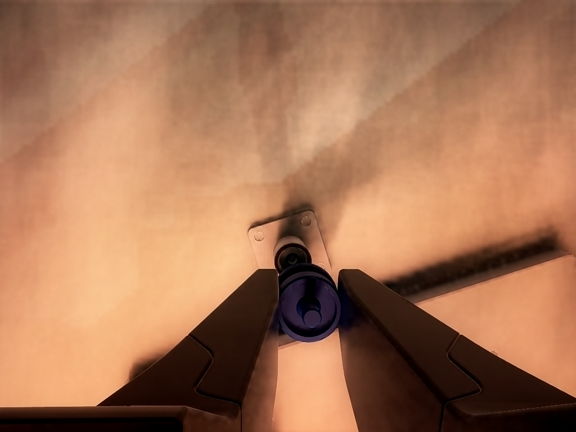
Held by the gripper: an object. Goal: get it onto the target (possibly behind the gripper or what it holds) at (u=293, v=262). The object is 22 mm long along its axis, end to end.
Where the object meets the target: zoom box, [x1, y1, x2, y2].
[210, 210, 380, 380]
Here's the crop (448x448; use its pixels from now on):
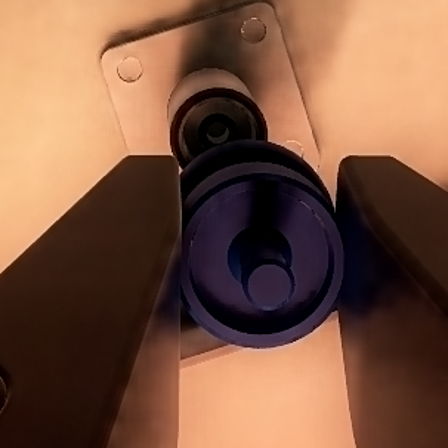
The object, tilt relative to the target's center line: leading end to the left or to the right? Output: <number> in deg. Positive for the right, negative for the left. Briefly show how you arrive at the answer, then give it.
Leading end at (247, 222)
20 mm back along its center line: (267, 279)
If it were straight, that would be at (268, 285)
The difference has a component of 0.8 px to the left
At about 14.14 px/mm, that's 0.8 / 14.14 = 0.1 mm
Its rear end leans asin(0.1 / 20) = 0° that way
So: 0
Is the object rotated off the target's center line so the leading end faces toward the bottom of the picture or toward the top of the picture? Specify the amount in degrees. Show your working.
Leading end at (247, 222)
20 mm back along its center line: (267, 279)
If it were straight, that would be at (268, 285)
The difference has a component of 6.5 px toward the top of the picture
At about 13.93 px/mm, that's 6.5 / 13.93 = 0.5 mm
Its rear end leans asin(0.5 / 20) = 1° that way, so its leading end points toward the bottom of the picture
So: down, 1 degree
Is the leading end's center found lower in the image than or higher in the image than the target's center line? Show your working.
Leading end at (247, 222), target at (218, 137)
Gap along the axis ≈ 0.7 mm
Pushed straight on, it lands at (247, 221)
Its miss has a component of 83.8 px toward the bottom of the picture
Scale that way ≈ 11.61 px/mm
Offset = 83.8 / 11.61 = 7.2 mm
So: lower
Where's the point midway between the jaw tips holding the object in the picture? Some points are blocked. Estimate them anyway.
(244, 220)
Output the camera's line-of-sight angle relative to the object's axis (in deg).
12 degrees
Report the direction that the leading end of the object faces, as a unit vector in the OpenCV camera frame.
[-0.04, -0.05, 1.00]
